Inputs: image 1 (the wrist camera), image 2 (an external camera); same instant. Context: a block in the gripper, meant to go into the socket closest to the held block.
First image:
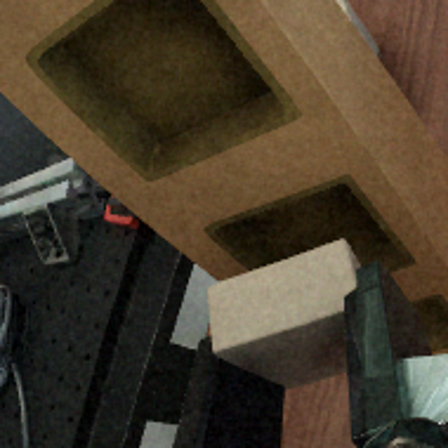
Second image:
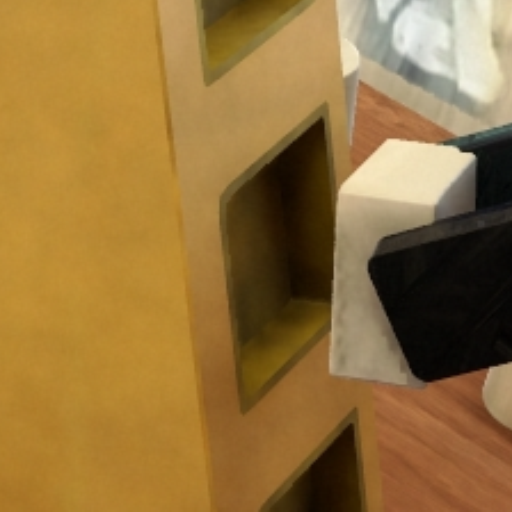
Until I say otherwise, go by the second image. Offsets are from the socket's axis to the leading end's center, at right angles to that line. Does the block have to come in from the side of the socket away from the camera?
No
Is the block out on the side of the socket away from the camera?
No
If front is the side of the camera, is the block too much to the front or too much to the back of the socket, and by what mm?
Too much to the front, 2.5 mm.
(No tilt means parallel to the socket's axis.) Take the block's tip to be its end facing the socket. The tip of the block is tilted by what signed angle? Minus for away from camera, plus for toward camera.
+12°
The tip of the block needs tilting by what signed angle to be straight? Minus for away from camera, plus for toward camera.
-12°
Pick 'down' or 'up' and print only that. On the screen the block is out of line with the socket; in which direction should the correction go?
down
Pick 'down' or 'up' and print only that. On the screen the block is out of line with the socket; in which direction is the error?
up
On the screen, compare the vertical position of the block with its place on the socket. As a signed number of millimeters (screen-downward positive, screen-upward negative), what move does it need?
+1.5 mm
